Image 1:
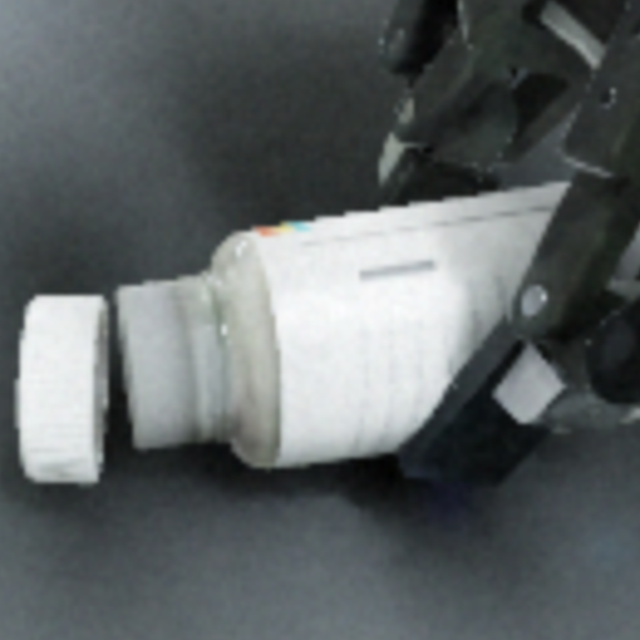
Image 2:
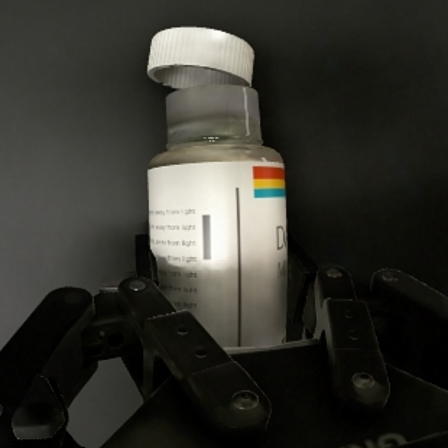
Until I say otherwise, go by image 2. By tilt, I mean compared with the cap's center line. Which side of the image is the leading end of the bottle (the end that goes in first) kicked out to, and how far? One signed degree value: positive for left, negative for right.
11°
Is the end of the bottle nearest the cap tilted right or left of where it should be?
left
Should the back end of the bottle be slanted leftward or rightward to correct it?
It should be slanted leftward.
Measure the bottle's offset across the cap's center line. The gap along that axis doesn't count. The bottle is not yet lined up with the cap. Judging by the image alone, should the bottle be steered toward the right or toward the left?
Toward the left
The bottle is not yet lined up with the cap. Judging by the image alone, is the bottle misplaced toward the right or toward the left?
Toward the right
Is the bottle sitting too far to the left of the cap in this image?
No
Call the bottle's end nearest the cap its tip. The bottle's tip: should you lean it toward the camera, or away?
toward
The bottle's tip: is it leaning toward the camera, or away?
away
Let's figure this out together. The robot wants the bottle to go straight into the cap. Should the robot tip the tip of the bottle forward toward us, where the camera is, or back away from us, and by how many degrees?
Forward toward us, 2 degrees.
